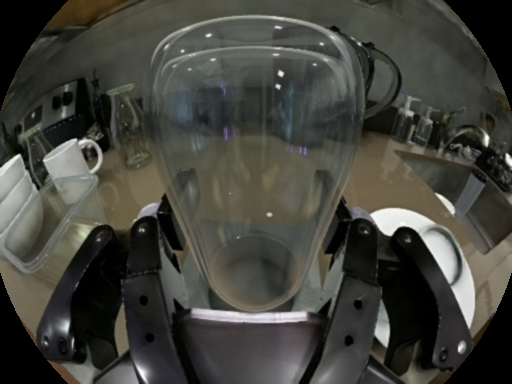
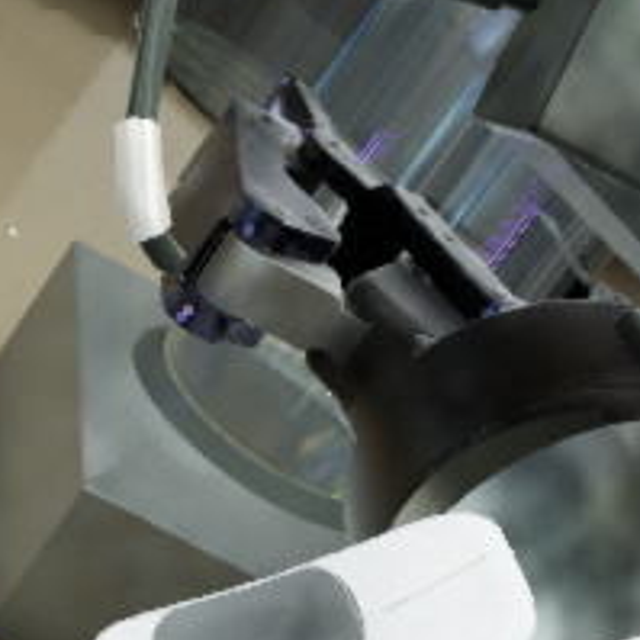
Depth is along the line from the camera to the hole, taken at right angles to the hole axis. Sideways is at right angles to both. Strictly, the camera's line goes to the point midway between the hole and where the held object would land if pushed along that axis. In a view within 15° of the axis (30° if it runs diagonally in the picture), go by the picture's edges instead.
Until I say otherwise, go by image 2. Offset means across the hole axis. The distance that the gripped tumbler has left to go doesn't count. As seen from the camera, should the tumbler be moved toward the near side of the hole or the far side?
near

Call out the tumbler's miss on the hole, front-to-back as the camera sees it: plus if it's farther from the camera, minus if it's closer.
+5.5 mm

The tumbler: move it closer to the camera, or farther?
Closer
